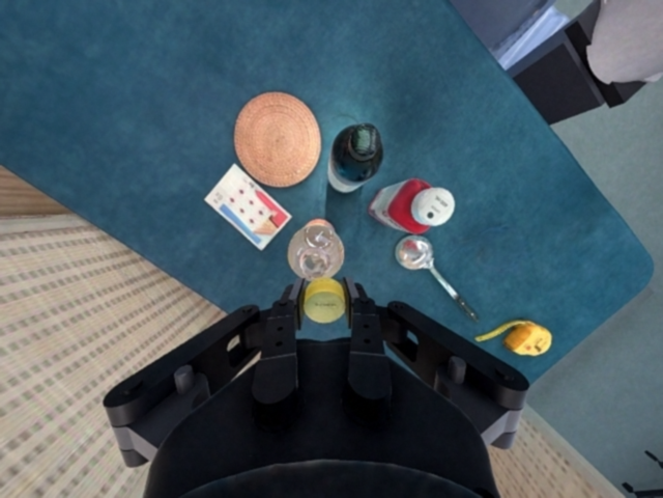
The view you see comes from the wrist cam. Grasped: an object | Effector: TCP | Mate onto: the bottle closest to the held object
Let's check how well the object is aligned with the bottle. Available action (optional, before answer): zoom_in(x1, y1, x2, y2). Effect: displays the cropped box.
zoom_in(280, 220, 390, 330)
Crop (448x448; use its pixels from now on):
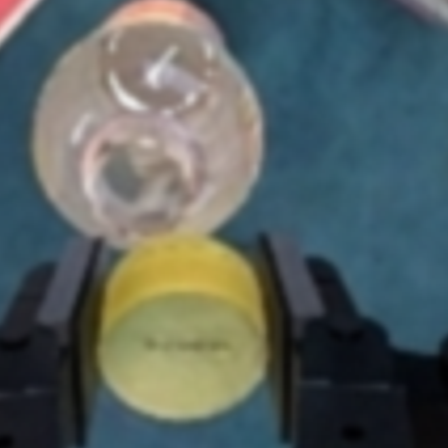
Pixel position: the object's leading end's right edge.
x=259, y=302
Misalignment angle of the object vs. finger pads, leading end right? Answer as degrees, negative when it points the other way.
0
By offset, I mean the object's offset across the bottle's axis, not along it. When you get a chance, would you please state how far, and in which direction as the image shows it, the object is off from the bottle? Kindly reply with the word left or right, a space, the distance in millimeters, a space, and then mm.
right 10.8 mm
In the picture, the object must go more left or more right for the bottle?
More left
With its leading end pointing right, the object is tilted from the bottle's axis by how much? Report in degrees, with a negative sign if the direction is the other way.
-1
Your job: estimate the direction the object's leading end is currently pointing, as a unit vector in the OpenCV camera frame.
[-0.04, -0.43, 0.90]
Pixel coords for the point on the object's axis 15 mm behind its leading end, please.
x=183, y=351
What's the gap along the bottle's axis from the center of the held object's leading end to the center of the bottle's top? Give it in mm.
Unclear at this size: about 25 to 45 mm. A closer look would settle it.
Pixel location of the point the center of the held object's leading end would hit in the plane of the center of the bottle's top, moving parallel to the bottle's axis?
x=182, y=241
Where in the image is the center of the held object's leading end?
x=183, y=298
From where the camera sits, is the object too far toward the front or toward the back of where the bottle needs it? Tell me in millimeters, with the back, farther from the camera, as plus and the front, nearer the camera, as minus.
+12.2 mm
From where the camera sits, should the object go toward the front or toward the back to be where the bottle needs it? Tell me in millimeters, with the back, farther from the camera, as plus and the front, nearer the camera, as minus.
-12.2 mm
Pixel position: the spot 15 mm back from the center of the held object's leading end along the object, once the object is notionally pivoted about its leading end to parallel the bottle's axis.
x=183, y=334
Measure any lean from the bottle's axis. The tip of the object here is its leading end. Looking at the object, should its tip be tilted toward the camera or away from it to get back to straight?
away
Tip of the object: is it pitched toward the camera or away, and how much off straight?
Toward, 13°
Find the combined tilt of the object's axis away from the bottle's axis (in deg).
13°
